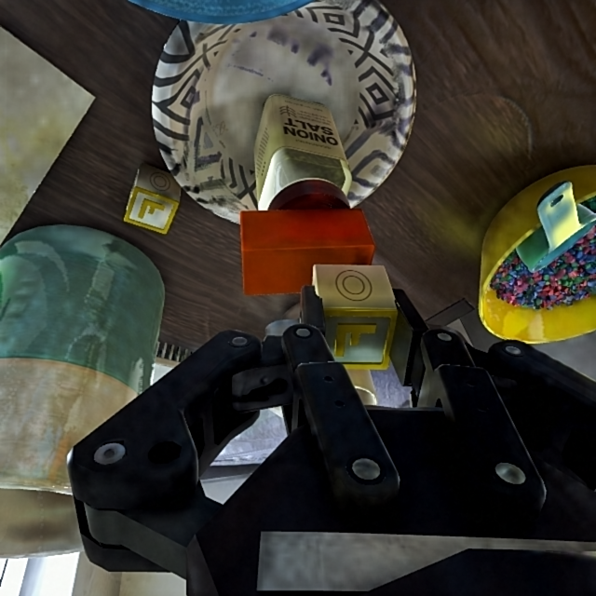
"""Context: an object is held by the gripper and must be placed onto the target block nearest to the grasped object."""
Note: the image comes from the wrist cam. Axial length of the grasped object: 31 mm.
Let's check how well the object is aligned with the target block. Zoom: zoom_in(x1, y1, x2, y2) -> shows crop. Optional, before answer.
zoom_in(140, 140, 510, 510)
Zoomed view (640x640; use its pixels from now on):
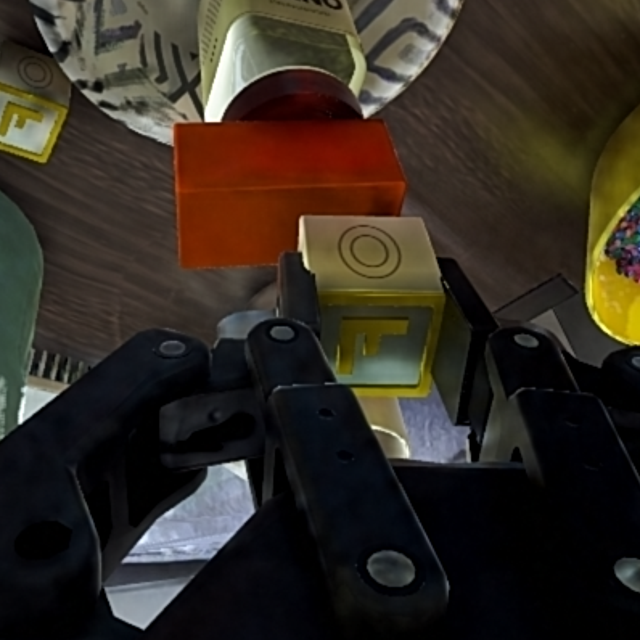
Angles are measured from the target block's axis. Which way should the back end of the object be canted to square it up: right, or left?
It should be canted right.
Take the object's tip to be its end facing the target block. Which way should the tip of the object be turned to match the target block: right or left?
Left
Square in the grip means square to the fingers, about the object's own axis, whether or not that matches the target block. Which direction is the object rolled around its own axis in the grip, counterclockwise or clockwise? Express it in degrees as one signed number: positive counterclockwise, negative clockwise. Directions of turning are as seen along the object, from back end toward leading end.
+1.5
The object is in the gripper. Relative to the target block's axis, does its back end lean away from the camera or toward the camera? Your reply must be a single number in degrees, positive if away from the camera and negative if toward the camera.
-11.9
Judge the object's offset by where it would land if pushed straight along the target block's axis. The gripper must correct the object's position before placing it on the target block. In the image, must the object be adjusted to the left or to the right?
To the left
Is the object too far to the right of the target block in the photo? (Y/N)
Y
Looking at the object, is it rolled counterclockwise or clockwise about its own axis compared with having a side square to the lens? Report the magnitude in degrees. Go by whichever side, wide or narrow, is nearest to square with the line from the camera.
Clockwise, 14.0°
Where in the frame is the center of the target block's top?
(290, 228)
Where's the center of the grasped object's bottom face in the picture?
(355, 264)
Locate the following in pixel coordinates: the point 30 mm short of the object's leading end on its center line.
(370, 345)
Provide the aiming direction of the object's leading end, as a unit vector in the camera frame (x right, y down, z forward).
[-0.02, -0.59, 0.80]
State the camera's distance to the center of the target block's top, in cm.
19.7 cm
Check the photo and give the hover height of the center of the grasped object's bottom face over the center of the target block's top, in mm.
17 mm
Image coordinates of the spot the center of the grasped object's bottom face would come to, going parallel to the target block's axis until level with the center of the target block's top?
(343, 217)
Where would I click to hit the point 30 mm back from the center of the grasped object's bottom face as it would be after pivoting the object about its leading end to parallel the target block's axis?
(382, 362)
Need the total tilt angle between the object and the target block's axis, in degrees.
12.4°
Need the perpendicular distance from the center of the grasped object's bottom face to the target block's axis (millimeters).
14 mm
